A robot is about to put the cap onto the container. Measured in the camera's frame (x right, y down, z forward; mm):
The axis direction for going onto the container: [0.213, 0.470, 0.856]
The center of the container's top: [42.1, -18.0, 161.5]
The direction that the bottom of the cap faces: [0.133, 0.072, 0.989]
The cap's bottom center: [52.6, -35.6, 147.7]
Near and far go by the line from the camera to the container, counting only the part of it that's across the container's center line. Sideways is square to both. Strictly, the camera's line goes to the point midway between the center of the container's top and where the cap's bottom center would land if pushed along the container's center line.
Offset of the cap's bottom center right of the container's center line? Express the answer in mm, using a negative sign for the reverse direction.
+12.6
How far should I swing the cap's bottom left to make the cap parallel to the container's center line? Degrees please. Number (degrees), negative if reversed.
-8
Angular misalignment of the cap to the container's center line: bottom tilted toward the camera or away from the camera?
away
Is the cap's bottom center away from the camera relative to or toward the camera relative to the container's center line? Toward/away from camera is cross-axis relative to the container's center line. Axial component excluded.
away
